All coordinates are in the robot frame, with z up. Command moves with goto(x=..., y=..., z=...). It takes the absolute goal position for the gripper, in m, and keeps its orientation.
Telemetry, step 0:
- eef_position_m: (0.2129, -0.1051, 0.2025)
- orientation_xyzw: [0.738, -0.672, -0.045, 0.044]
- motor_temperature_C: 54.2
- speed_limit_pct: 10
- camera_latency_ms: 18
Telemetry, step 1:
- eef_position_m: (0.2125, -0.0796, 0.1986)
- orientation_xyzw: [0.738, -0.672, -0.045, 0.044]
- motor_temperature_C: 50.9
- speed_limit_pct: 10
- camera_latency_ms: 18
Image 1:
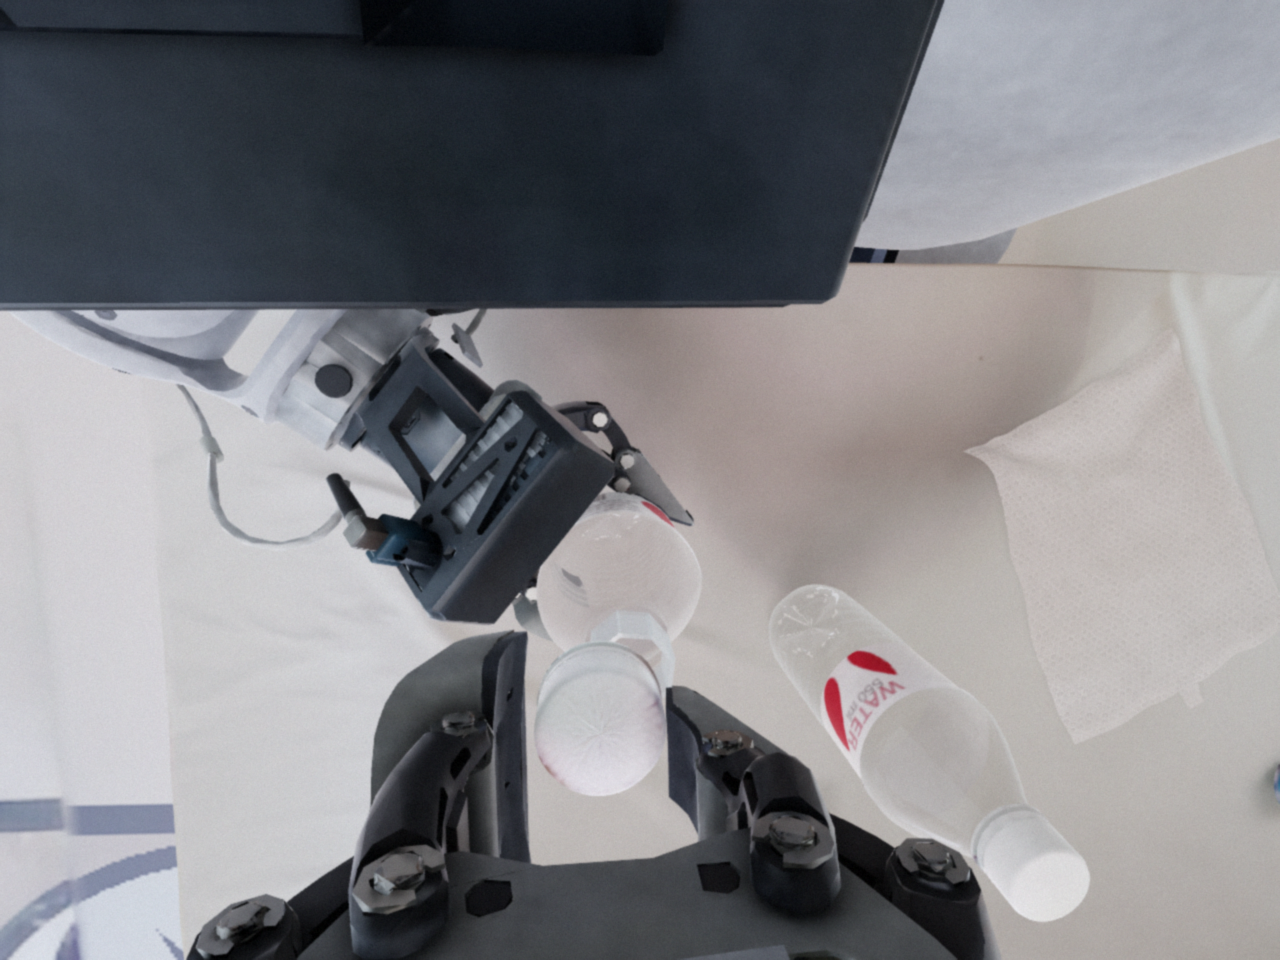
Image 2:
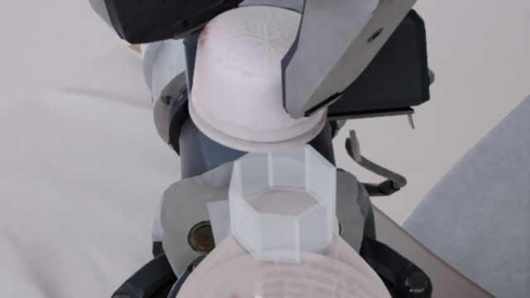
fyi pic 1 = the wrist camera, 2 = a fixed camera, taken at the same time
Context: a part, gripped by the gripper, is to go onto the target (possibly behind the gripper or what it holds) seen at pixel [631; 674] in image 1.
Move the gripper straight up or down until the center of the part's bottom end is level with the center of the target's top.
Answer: goto(x=0.2125, y=-0.0796, z=0.1819)
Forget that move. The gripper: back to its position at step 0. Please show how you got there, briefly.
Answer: Now at (0.2125, -0.0796, 0.1986)
Move by (0.0004, -0.0255, 0.0039)
x: 0.2125 + 0.0004 = 0.2129
y: -0.0796 - 0.0255 = -0.1051
z: 0.1986 + 0.0039 = 0.2025
=> goto(x=0.2129, y=-0.1051, z=0.2025)
